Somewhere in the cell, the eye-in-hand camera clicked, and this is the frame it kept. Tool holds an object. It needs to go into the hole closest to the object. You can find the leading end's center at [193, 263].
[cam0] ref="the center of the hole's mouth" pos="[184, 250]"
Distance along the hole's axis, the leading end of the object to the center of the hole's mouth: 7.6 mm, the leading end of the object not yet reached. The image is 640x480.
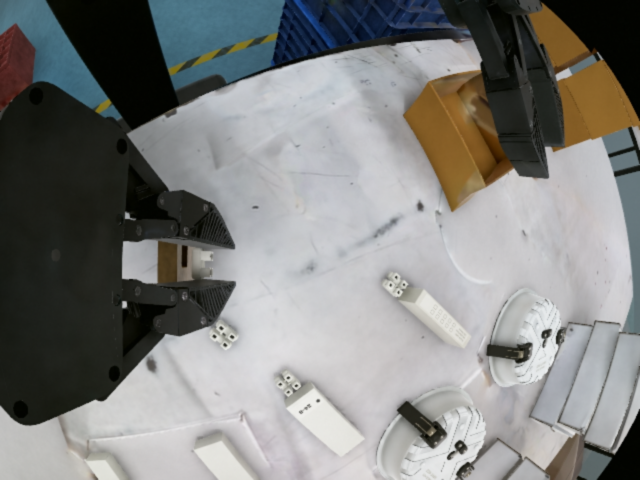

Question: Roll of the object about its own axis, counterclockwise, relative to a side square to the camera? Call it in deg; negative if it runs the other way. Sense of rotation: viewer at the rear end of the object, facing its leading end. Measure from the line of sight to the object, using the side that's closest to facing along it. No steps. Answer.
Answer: 0
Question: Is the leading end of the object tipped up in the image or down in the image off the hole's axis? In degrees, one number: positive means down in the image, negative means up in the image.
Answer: -1
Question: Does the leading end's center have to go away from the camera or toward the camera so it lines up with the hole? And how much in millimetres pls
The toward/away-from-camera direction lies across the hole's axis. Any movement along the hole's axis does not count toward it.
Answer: Hard to tell from this view: probably between 1.0 mm away and 16.0 mm away. A closer look or another angle would help.
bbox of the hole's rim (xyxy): [181, 232, 188, 267]
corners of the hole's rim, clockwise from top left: [182, 232], [188, 235], [187, 267], [181, 267]
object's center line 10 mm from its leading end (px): [206, 264]
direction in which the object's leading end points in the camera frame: [-0.97, -0.03, -0.25]
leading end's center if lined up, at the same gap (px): [194, 250]
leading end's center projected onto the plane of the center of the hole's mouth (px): [183, 263]
